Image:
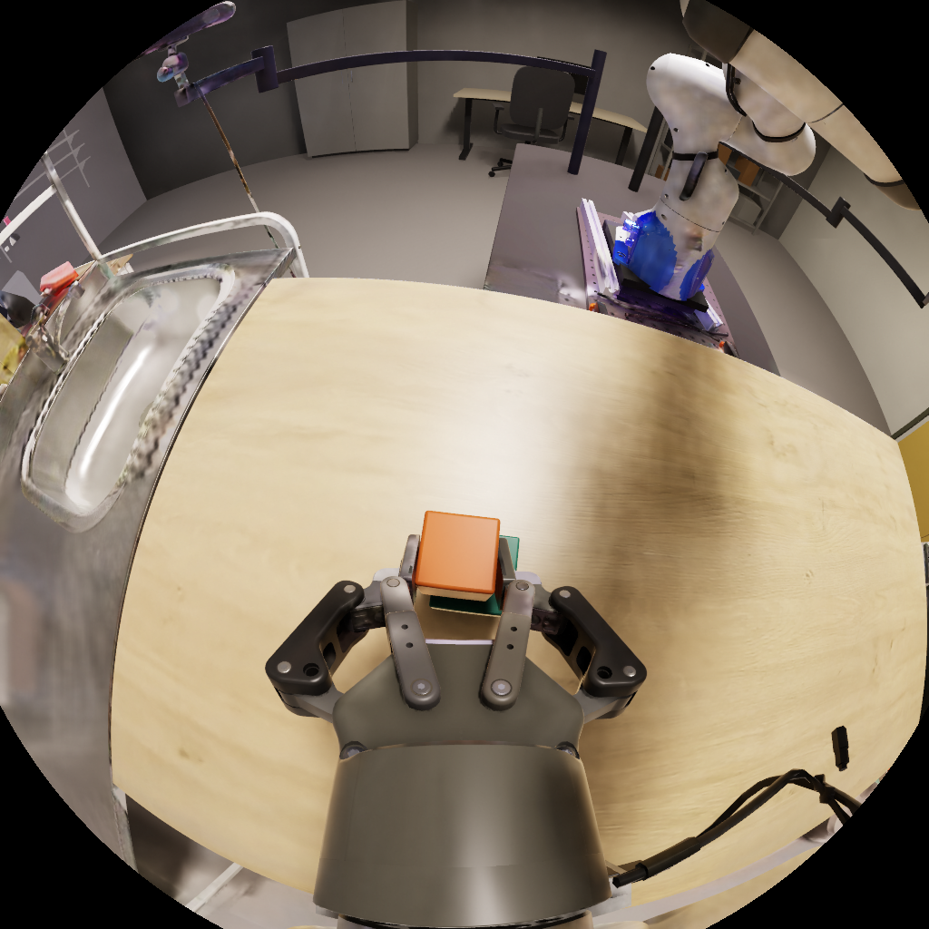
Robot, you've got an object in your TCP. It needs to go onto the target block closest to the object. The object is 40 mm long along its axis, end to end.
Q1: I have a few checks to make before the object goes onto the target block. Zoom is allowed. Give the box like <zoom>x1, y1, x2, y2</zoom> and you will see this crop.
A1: <zoom>350, 470, 590, 710</zoom>
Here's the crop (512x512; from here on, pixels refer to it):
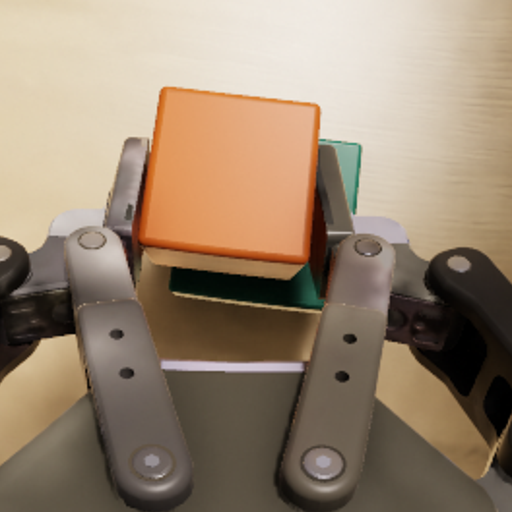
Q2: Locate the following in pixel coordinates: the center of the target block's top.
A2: x=268, y=216
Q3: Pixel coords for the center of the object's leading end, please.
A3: x=228, y=205
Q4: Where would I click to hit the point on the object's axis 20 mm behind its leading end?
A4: x=230, y=190
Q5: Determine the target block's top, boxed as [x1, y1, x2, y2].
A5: [167, 120, 363, 313]
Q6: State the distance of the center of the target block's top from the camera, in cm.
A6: 22.1 cm
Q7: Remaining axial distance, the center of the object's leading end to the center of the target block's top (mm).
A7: Hard to tell from nearly end-on: probably 0 to 14 mm. A side view would settle it.
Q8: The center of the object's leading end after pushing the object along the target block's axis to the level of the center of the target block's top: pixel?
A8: x=228, y=206
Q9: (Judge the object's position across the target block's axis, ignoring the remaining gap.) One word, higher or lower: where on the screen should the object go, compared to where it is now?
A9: lower
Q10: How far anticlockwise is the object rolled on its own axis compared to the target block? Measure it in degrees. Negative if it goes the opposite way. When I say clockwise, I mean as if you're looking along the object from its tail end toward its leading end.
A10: 1
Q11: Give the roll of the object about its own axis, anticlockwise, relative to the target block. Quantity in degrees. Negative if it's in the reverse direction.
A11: 1
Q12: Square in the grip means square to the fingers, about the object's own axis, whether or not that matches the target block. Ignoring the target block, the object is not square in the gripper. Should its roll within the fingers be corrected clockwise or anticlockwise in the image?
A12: Anticlockwise
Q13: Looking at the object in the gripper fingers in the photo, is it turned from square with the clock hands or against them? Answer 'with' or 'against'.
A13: with
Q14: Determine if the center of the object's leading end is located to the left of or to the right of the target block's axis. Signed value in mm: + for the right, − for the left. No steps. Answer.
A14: -11.4
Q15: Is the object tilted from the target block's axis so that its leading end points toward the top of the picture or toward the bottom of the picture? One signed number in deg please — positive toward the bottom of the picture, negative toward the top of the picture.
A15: 3
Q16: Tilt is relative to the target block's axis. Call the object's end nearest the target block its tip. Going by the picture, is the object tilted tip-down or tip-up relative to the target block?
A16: tip-down
